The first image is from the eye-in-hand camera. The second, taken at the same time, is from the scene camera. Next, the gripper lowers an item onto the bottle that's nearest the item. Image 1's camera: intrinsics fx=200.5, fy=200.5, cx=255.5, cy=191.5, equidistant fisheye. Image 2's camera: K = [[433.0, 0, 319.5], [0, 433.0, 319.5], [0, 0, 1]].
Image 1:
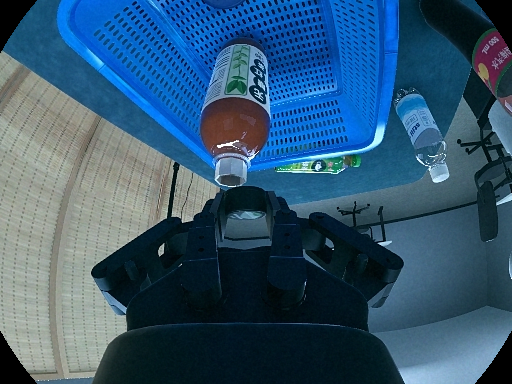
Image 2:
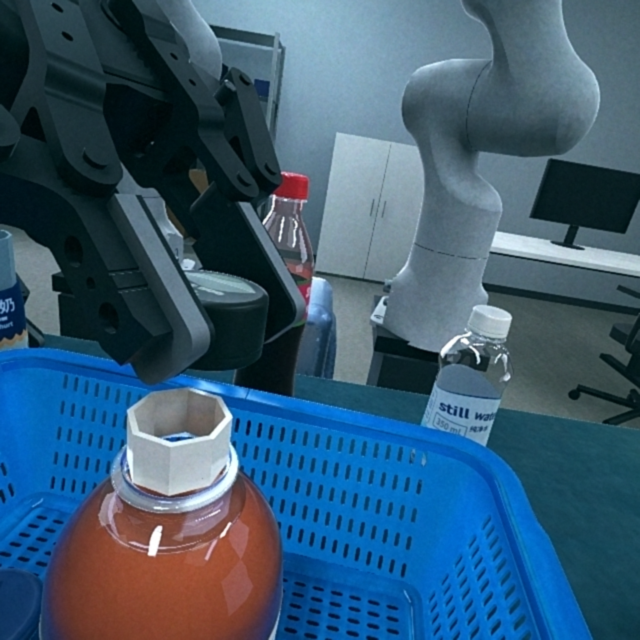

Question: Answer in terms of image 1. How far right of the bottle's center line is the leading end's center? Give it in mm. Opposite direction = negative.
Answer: 12

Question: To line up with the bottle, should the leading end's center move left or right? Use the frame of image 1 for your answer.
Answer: Left

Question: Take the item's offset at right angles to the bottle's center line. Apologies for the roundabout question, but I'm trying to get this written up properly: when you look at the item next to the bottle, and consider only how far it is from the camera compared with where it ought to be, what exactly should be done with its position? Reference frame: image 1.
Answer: Move it farther from the camera
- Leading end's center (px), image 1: (245, 193)
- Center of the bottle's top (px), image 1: (230, 180)
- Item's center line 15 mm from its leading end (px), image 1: (245, 213)
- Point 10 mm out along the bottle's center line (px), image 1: (229, 192)
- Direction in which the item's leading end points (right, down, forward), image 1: [-0.05, -0.93, 0.36]
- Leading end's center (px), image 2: (204, 345)
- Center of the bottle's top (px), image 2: (181, 413)
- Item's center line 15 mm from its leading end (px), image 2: (211, 292)
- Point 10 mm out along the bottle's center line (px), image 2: (183, 379)
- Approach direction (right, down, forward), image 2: [-0.16, 0.92, 0.36]
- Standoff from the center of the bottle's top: 13 mm
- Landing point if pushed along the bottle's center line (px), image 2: (201, 387)
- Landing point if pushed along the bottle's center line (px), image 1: (245, 177)

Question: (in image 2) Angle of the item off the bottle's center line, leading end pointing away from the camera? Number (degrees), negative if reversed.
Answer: -2

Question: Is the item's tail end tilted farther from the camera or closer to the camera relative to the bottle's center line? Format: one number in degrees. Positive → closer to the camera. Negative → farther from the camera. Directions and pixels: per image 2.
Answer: -2
